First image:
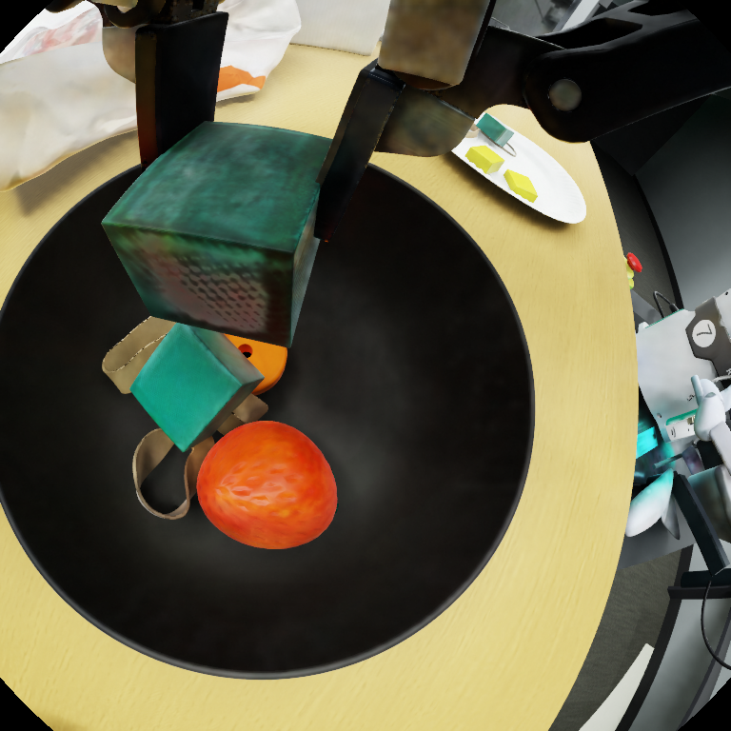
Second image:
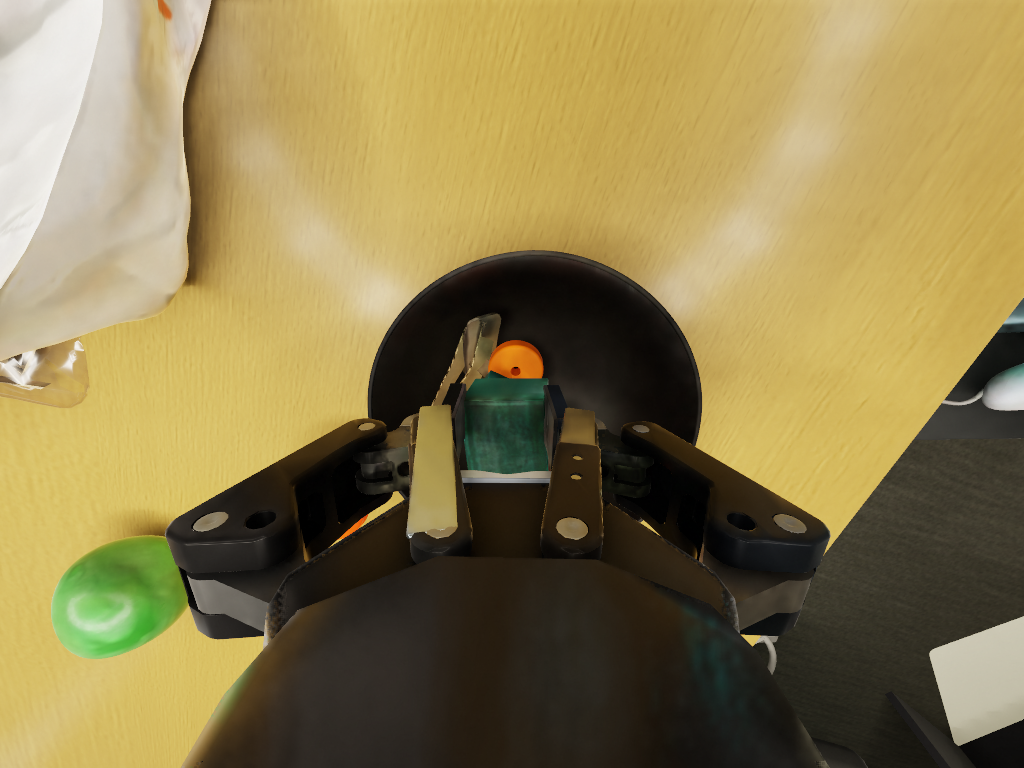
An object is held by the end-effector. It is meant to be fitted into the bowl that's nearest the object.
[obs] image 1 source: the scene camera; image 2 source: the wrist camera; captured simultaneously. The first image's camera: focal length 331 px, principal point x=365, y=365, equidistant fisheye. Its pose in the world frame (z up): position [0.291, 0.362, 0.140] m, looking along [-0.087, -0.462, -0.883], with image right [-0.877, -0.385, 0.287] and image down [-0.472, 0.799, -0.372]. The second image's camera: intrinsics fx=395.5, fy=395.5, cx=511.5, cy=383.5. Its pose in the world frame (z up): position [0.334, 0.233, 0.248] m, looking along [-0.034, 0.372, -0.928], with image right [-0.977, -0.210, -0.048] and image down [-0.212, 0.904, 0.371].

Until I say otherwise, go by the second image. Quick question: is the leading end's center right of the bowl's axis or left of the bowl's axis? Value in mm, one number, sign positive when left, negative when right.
9

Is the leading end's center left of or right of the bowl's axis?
left

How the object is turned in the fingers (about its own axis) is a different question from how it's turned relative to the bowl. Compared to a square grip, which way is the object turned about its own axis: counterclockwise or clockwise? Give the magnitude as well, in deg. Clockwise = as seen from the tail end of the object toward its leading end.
5.0° counterclockwise

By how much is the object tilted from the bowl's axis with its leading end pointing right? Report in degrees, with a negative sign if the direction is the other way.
3.4

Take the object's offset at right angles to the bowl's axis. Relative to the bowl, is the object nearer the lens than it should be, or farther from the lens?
Nearer

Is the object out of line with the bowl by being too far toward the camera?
Yes

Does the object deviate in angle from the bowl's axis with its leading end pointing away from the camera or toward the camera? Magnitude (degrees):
1.5° away
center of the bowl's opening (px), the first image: x=257, y=317
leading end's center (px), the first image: x=241, y=268
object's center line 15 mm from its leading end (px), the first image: x=237, y=223
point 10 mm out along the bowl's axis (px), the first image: x=257, y=294
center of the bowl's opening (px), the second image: x=530, y=426
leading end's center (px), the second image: x=514, y=414
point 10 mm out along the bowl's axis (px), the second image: x=530, y=436
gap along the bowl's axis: 5 mm
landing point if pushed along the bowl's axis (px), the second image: x=514, y=409
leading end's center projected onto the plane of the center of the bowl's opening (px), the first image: x=241, y=279

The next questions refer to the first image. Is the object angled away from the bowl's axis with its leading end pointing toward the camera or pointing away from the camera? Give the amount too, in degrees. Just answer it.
2.7° toward

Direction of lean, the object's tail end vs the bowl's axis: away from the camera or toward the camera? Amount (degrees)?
2.7° away
